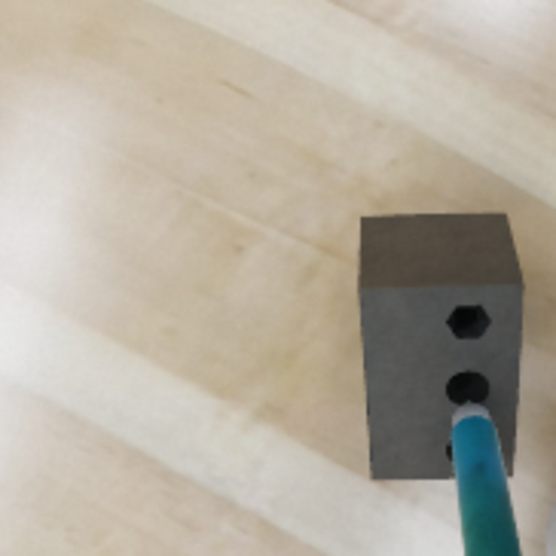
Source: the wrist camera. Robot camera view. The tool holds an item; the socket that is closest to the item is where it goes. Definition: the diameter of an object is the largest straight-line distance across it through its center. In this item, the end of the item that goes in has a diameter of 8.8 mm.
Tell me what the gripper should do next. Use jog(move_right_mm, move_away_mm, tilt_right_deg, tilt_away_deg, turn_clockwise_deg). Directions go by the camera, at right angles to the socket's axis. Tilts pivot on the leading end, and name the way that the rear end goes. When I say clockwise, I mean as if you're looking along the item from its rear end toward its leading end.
jog(0.2, -3.2, -2, 7, 0)
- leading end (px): [468, 402]
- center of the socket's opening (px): [468, 389]
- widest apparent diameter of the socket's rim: 44 px
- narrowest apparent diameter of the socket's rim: 35 px
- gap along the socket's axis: 1.0 mm
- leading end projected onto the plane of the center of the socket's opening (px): [468, 400]
